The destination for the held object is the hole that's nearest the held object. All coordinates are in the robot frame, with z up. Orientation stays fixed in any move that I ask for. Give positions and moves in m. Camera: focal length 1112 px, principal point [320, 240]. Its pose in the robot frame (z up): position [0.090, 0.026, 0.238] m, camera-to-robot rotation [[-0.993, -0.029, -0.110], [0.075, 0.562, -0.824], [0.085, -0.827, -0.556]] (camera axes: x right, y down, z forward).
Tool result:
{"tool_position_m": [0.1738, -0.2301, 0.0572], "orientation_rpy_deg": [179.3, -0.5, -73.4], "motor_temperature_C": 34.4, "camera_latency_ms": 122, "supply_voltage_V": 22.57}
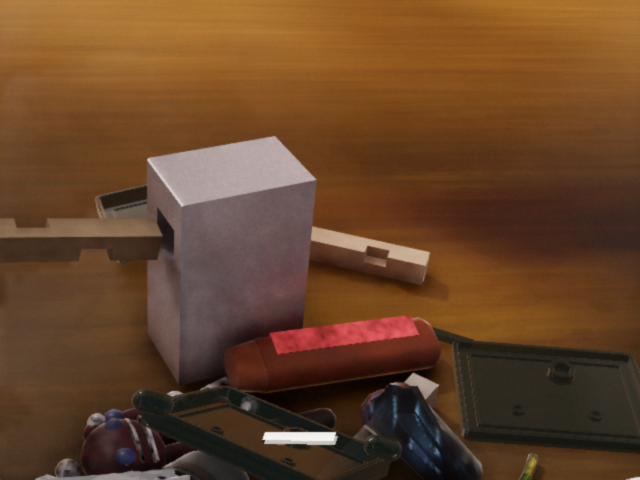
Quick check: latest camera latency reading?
122 ms
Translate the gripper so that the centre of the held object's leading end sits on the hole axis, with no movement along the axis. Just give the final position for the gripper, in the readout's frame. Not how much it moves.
[0.1728, -0.2278, 0.0589]
